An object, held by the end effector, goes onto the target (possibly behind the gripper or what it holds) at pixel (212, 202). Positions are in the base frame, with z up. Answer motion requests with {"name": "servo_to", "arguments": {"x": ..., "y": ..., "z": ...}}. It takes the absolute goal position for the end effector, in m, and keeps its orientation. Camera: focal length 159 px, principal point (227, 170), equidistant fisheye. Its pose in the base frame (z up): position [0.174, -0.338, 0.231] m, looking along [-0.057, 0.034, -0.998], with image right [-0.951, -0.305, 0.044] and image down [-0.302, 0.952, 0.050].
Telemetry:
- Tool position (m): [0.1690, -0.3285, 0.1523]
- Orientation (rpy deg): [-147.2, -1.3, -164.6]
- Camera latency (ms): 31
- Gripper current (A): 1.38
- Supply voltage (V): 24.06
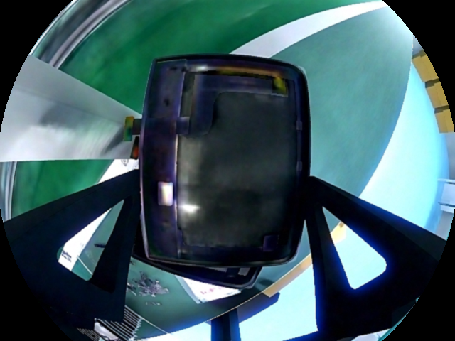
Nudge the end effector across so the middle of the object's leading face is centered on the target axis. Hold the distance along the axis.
{"name": "servo_to", "arguments": {"x": 0.1686, "y": -0.3039, "z": 0.1523}}
